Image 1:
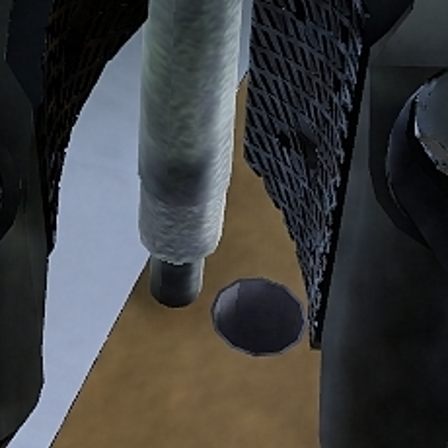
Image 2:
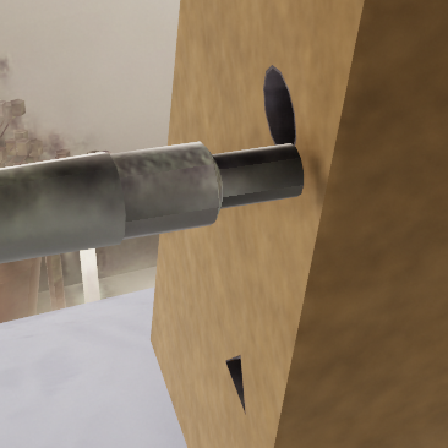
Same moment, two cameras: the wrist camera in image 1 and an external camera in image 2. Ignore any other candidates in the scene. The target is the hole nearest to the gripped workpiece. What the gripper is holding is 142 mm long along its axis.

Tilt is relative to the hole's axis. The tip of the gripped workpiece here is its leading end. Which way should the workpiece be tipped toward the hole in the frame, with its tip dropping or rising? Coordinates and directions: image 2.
rising
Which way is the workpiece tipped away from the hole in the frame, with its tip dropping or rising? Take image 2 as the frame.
dropping
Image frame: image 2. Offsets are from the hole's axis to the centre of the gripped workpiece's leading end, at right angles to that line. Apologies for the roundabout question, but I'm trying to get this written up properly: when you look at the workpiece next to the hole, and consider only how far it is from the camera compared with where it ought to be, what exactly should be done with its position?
Move it farther from the camera
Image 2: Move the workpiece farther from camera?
Yes
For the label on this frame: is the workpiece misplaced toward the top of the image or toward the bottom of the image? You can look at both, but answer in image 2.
Bottom
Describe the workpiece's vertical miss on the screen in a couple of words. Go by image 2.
Too far down
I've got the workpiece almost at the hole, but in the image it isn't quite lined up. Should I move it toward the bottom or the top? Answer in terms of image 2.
top
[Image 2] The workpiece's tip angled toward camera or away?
away
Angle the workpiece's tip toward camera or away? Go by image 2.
toward
